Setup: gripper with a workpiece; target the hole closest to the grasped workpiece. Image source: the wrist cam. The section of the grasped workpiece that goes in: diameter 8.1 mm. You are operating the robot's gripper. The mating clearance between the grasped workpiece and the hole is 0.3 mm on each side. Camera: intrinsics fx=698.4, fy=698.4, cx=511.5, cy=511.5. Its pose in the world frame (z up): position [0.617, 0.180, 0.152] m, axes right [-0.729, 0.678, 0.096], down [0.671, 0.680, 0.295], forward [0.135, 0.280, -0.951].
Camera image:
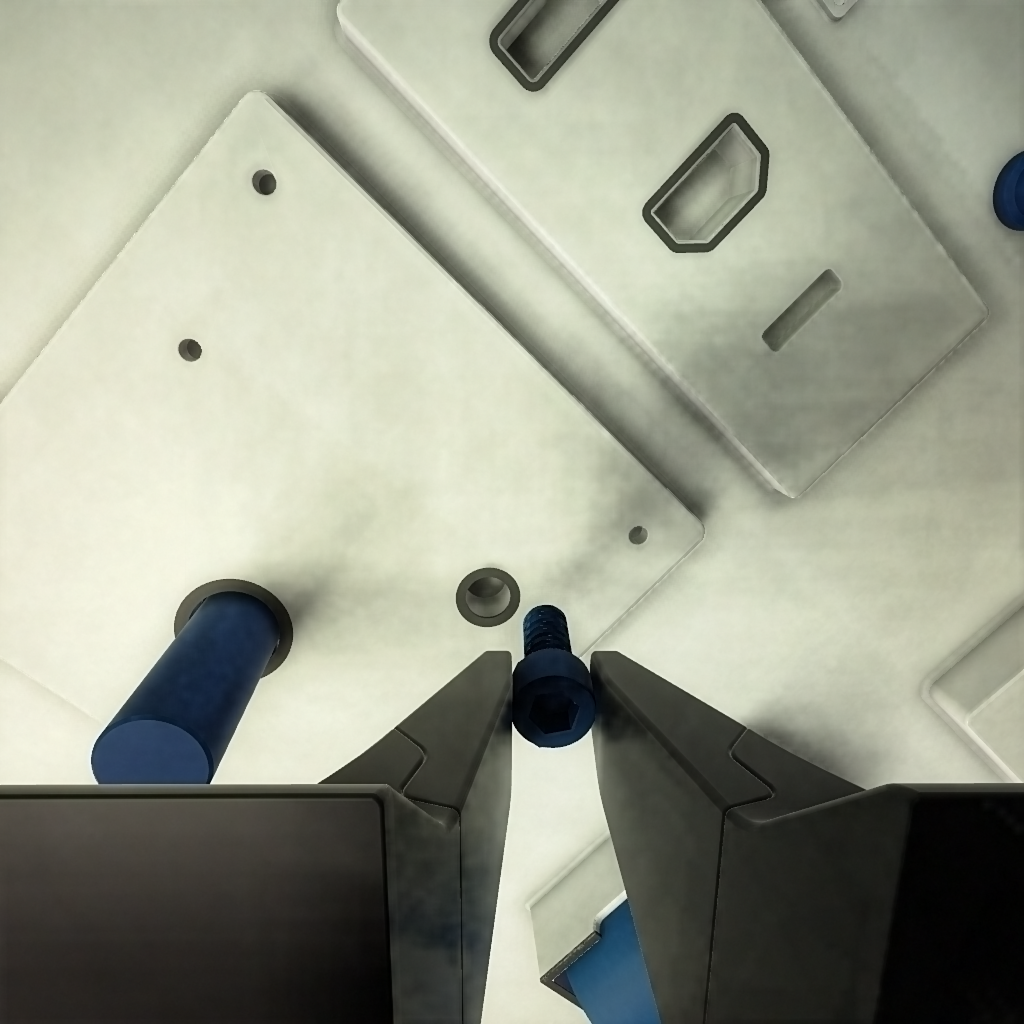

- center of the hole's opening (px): (488, 597)
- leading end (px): (544, 623)
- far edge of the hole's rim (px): (493, 617)
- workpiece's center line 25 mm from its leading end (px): (552, 699)
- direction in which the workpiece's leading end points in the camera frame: [0.00, -0.31, 0.95]
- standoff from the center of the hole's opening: 10 mm
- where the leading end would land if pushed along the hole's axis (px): (537, 600)
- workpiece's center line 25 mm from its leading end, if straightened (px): (568, 696)
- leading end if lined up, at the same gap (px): (491, 620)
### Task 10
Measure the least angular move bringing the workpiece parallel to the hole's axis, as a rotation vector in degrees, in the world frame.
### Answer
[-3, -5, 0]
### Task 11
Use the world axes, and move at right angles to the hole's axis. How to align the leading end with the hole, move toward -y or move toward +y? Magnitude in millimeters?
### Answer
-y, 7 mm
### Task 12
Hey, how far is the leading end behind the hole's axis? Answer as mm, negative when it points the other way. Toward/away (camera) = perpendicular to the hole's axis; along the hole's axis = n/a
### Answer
3
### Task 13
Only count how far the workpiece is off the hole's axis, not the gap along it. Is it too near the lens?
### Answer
No
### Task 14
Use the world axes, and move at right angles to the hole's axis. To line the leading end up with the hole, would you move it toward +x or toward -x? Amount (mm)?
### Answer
+x, 7 mm
